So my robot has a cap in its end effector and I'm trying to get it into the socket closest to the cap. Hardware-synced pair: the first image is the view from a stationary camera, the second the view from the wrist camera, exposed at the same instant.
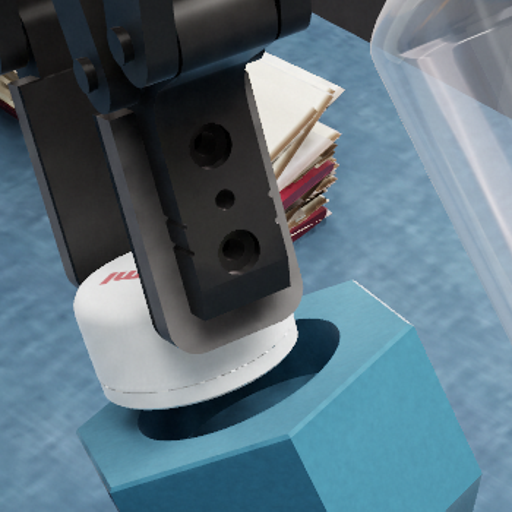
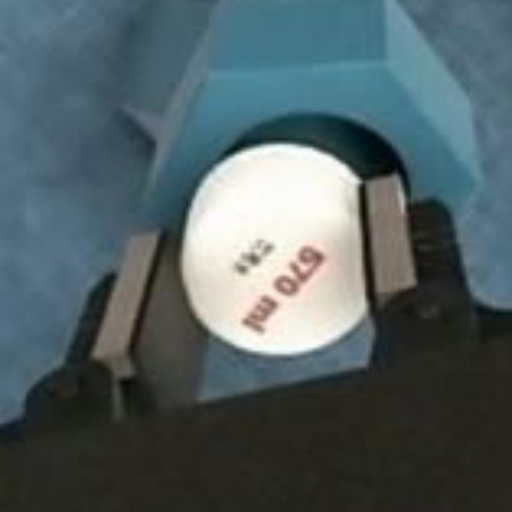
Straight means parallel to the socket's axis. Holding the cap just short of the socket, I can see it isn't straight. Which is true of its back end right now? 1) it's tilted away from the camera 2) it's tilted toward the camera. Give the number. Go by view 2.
2
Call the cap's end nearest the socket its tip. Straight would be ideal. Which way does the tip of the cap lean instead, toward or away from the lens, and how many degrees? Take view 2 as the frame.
Away from the lens, 7.9°
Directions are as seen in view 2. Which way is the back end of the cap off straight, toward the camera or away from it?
Toward the camera, by 7.9°.
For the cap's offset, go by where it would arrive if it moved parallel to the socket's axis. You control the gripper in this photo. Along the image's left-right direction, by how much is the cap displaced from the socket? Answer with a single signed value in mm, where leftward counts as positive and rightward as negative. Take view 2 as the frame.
+4.7 mm
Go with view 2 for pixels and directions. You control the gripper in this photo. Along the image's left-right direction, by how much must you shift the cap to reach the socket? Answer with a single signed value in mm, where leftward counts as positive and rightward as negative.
-4.7 mm
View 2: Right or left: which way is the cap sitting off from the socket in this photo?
left
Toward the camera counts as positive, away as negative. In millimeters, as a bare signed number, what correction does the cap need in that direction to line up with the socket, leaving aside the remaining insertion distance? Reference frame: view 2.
4.5
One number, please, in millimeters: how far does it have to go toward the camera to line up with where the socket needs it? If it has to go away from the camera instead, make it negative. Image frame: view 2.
+4.5 mm
